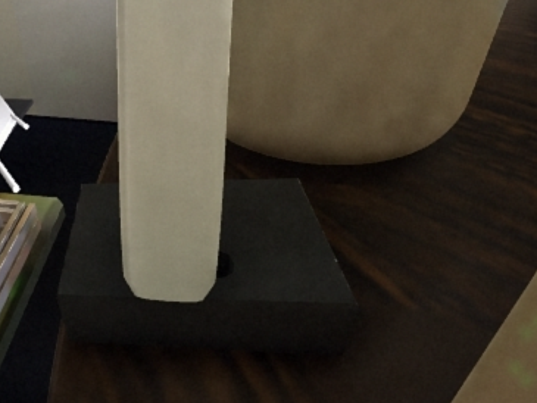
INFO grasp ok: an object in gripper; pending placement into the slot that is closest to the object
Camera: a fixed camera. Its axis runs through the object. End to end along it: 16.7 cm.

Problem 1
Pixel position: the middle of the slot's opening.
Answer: (178, 261)
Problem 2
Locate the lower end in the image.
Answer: (168, 294)
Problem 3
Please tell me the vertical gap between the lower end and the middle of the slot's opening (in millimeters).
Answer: 1 mm
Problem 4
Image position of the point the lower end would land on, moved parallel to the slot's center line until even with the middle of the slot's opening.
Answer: (168, 299)
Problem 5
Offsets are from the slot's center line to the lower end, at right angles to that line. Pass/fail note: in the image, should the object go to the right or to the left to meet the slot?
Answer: To the right
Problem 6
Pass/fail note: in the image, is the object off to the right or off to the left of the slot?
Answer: Off to the left
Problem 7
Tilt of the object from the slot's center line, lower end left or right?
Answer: left
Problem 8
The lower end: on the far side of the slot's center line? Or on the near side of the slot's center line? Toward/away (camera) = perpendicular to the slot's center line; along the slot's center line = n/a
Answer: near side
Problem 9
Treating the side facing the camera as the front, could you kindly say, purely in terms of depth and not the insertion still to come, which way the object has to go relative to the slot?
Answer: Toward the back
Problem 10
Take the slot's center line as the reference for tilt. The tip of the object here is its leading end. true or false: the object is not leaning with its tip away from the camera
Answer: false
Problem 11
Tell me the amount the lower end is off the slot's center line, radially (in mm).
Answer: 9 mm
